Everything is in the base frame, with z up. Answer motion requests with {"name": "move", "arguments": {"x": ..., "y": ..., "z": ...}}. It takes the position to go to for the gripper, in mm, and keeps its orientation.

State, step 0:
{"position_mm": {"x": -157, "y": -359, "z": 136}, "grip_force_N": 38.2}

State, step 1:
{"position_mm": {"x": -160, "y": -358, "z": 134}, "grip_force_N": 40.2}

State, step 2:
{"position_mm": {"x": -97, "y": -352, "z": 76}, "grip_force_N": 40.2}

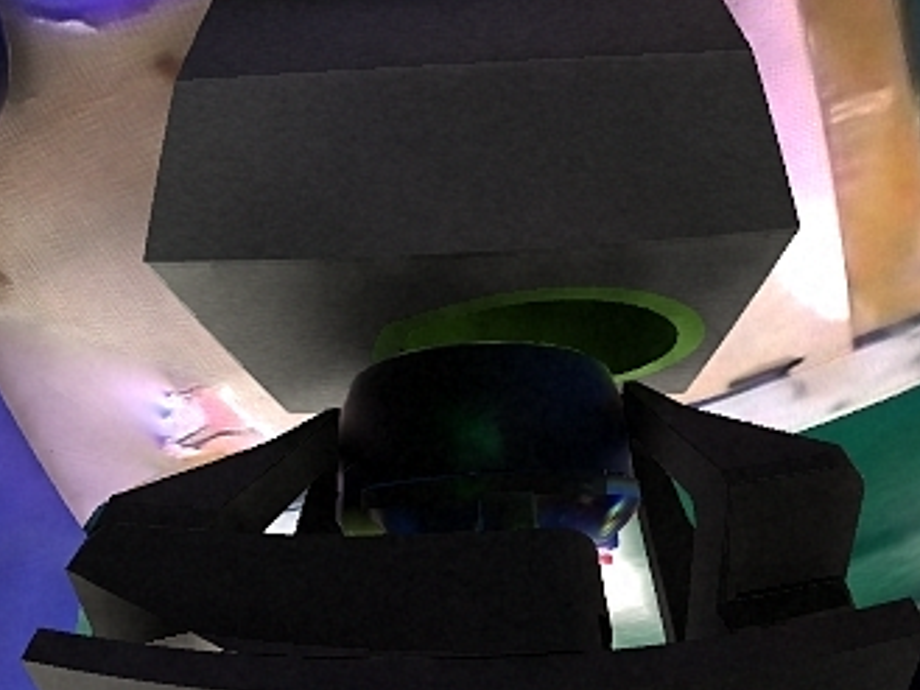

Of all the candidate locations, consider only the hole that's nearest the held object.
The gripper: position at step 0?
{"x": -157, "y": -359, "z": 136}
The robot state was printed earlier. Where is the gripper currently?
{"x": -97, "y": -352, "z": 76}
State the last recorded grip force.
40.2 N
